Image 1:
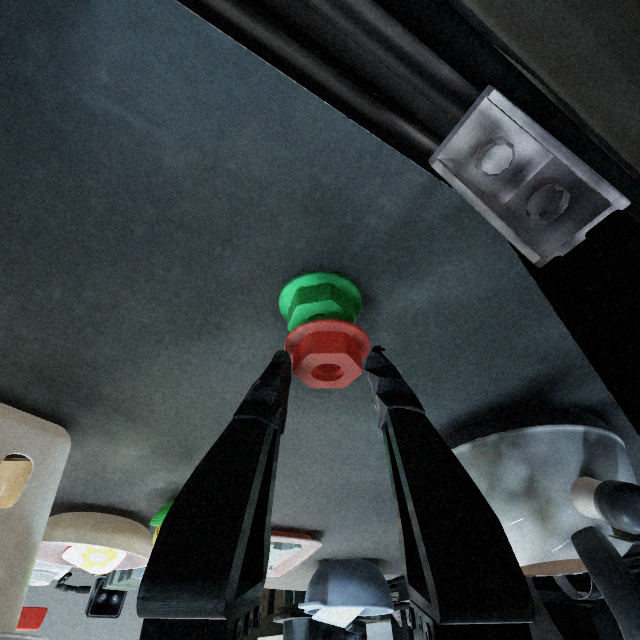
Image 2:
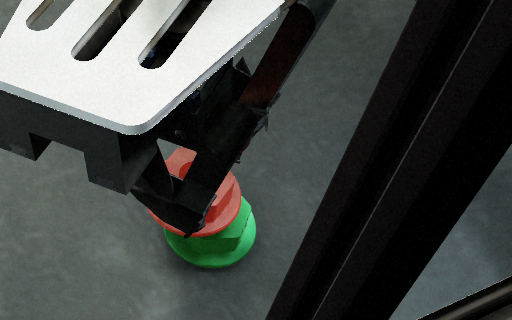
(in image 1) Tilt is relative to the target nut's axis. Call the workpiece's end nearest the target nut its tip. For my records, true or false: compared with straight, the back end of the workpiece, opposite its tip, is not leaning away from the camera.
False

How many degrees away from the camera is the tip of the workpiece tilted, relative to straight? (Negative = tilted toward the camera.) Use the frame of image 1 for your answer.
-3°

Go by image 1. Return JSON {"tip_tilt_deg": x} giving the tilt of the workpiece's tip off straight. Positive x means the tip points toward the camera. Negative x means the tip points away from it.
{"tip_tilt_deg": 3}

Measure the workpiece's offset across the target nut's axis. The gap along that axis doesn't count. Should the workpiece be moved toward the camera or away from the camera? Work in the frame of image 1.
toward the camera

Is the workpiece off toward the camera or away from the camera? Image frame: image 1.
away from the camera

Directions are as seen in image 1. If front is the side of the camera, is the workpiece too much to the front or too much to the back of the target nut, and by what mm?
Too much to the back, 8.7 mm.

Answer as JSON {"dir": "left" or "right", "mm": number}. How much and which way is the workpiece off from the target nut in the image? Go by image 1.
{"dir": "right", "mm": 2.3}

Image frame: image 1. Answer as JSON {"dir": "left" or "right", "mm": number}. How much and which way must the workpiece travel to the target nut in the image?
{"dir": "left", "mm": 2.3}

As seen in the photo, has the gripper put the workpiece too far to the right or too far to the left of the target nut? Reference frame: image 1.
It has put it too far to the right.
